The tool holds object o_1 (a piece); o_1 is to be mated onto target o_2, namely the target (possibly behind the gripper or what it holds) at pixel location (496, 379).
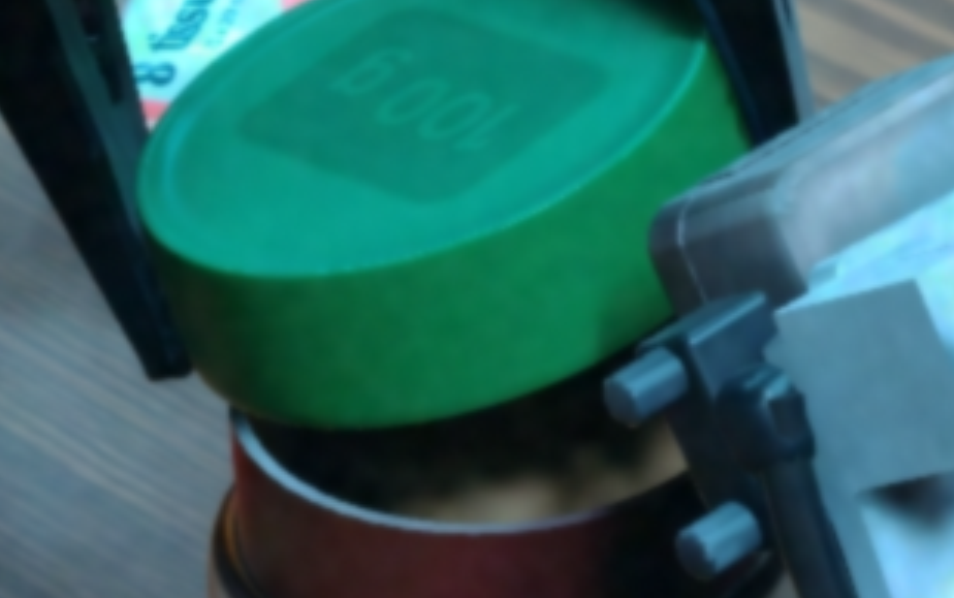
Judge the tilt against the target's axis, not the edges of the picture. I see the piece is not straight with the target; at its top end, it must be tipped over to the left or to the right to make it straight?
It must be tipped to the right.

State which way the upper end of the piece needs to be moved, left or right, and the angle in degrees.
Right, 14.8 degrees

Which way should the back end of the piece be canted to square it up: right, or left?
It should be canted right.

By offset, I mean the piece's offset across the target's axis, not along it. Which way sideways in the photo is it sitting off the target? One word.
left

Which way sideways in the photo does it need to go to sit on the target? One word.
right

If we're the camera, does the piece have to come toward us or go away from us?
toward us
